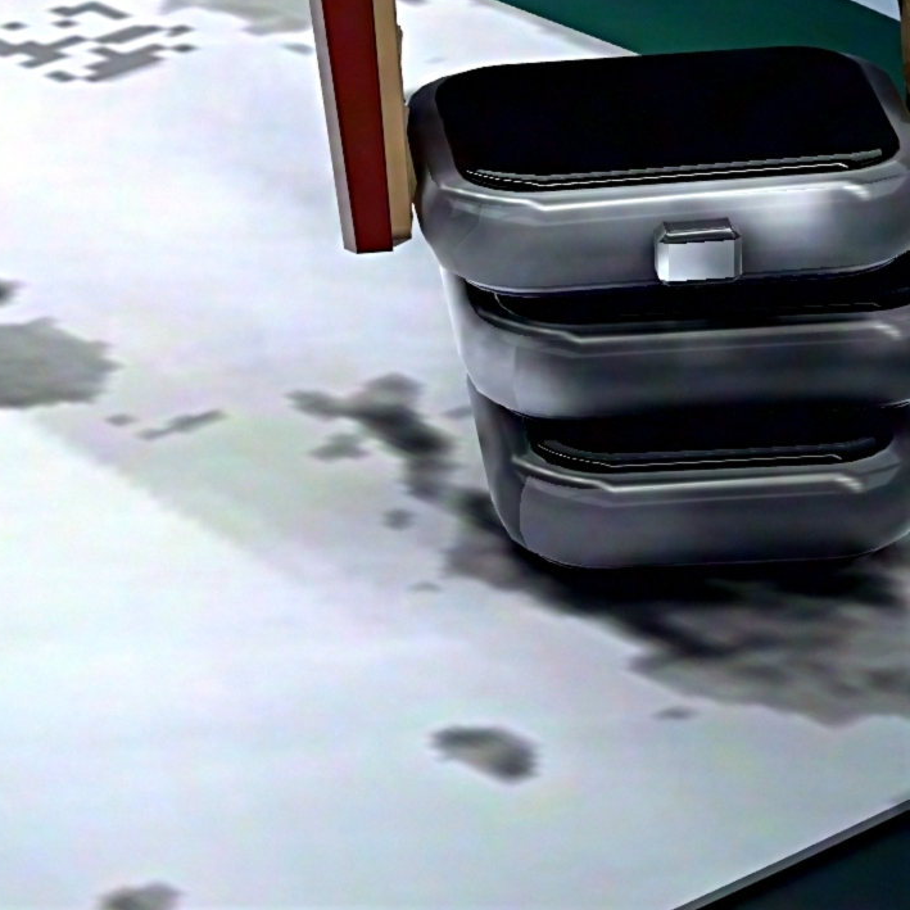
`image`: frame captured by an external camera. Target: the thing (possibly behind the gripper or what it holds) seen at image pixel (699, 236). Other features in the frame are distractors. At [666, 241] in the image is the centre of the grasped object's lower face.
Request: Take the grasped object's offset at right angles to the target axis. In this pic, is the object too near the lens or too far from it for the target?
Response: Too near
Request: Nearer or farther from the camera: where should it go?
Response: farther
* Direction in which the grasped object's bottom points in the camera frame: [0.05, 0.94, 0.33]
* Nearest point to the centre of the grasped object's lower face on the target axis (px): [699, 220]
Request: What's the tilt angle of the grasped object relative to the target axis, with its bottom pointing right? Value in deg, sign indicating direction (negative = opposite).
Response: 1
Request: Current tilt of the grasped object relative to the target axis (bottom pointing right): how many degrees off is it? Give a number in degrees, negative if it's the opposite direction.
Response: 1
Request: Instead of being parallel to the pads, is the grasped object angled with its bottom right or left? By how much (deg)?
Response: 1° left
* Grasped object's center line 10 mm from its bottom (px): [664, 147]
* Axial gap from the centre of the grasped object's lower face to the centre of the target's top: 1.8 mm
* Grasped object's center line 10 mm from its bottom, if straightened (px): [666, 149]
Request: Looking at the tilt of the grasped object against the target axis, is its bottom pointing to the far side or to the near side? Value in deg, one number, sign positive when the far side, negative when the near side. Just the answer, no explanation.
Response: -2
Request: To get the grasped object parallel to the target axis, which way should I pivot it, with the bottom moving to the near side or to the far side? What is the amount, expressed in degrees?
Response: 2° to the far side
